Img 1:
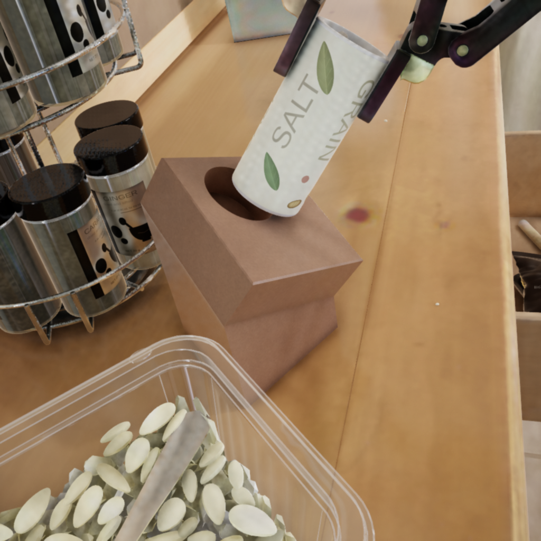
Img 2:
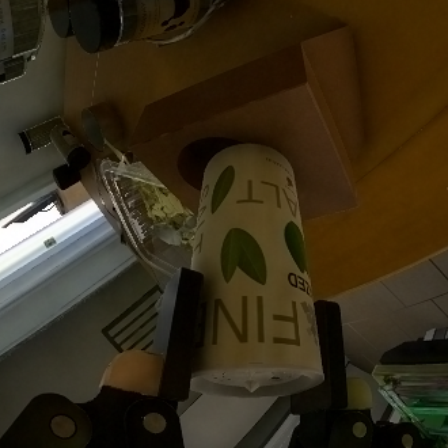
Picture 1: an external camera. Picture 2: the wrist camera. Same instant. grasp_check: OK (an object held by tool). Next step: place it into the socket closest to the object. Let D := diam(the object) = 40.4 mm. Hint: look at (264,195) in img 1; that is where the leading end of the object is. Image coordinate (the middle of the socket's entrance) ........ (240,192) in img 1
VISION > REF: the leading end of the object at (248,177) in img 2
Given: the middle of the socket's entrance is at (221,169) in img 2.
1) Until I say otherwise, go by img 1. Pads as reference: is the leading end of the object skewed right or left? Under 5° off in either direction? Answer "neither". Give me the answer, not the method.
neither
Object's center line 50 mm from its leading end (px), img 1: (310,114)
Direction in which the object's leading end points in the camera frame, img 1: [-0.47, 0.76, 0.45]

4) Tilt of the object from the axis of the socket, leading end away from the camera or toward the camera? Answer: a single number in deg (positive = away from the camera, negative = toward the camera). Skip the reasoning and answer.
-9

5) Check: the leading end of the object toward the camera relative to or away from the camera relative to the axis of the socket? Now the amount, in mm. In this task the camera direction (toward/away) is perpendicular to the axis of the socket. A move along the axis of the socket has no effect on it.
Away, 5.3 mm

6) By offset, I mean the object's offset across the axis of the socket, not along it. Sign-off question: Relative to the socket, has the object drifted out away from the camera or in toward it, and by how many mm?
Out away from the camera, 5.3 mm
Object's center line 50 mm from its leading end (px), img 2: (249,271)
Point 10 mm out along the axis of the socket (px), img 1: (248,178)
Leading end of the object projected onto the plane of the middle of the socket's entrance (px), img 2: (249,172)
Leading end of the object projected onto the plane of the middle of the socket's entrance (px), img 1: (261,200)
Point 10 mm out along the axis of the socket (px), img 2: (218,186)

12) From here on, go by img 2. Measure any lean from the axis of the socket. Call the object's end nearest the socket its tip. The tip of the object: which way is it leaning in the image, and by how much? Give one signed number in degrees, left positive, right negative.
2°
